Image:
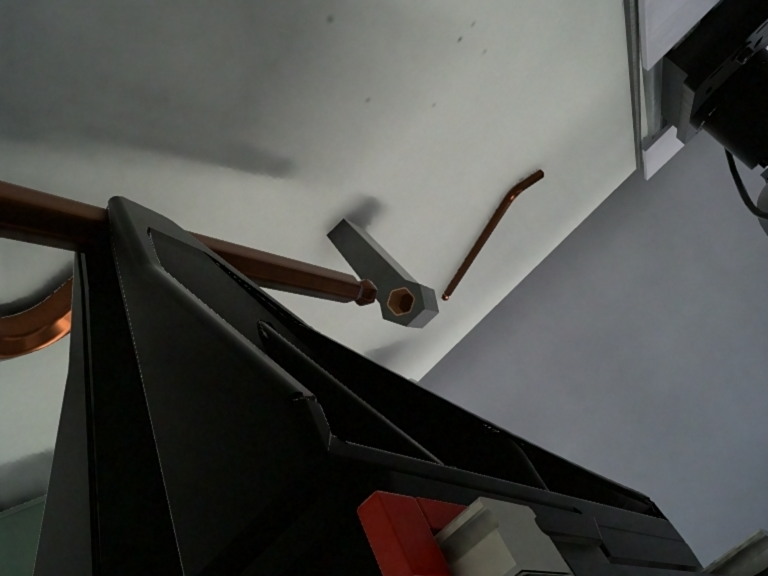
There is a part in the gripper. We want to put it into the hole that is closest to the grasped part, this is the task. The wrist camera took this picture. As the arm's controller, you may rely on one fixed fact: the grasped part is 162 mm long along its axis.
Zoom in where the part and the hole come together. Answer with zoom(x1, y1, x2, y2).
zoom(310, 240, 470, 400)
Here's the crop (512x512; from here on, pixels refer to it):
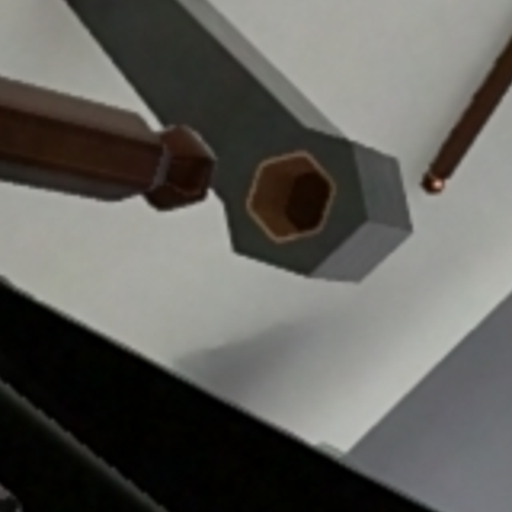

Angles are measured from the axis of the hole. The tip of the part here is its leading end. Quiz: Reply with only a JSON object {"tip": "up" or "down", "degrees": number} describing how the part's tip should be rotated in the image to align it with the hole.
{"tip": "up", "degrees": 3}

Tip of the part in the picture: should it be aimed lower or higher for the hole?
higher

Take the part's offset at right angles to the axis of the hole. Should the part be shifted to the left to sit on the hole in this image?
Yes
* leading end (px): (193,173)

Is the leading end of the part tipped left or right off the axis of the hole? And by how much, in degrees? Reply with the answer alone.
right, 13°

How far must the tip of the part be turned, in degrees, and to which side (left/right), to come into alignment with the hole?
13 degrees, left
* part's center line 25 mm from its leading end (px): (50,139)
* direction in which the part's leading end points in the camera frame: [0.48, 0.13, 0.87]
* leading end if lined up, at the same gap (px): (162,163)
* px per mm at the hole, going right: 7.8

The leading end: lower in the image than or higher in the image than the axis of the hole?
lower
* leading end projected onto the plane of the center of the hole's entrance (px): (316,204)
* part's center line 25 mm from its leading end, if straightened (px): (105,151)
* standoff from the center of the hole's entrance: 50 mm
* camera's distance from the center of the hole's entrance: 24.5 cm
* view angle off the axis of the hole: 15°
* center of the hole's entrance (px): (290,196)
